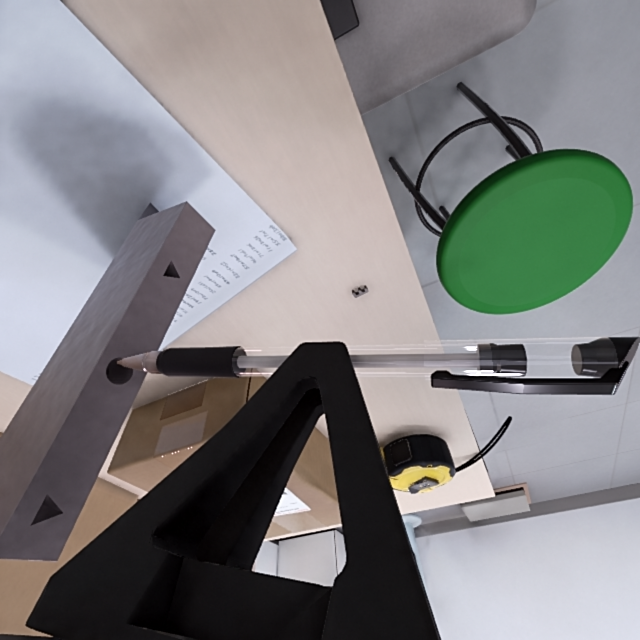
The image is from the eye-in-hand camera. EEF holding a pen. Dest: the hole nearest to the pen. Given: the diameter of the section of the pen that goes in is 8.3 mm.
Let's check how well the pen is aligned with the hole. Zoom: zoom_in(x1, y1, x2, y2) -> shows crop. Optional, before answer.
zoom_in(50, 280, 190, 420)
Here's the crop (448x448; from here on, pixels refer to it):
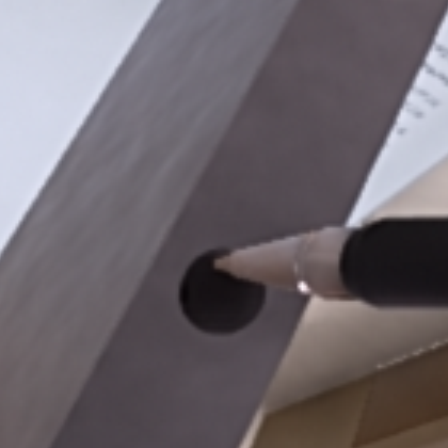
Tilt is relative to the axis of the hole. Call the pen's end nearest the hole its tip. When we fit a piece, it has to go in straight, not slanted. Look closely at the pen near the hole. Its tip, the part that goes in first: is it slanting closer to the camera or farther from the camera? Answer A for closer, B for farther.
A
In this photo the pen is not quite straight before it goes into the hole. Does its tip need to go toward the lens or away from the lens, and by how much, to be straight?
Away from the lens, 14°
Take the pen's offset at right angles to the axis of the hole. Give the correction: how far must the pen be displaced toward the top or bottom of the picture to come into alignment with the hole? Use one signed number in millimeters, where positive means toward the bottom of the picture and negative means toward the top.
+3 mm
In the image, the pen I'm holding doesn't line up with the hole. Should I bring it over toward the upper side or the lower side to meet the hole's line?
lower
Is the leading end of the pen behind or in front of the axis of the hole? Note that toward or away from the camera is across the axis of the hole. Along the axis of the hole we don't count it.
in front
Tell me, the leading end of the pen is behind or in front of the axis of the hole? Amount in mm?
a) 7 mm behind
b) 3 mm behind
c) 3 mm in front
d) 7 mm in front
d
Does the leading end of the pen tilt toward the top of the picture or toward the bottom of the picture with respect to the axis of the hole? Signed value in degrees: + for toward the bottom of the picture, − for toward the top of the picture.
-1
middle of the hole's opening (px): (224, 290)
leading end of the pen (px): (216, 264)
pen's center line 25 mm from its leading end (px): (388, 263)
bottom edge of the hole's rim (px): (222, 335)
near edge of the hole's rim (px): (178, 292)
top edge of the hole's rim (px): (225, 246)
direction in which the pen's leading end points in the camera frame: [-0.95, 0.04, 0.31]
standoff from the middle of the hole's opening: 11 mm
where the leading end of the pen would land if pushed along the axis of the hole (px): (168, 266)
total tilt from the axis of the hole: 14°
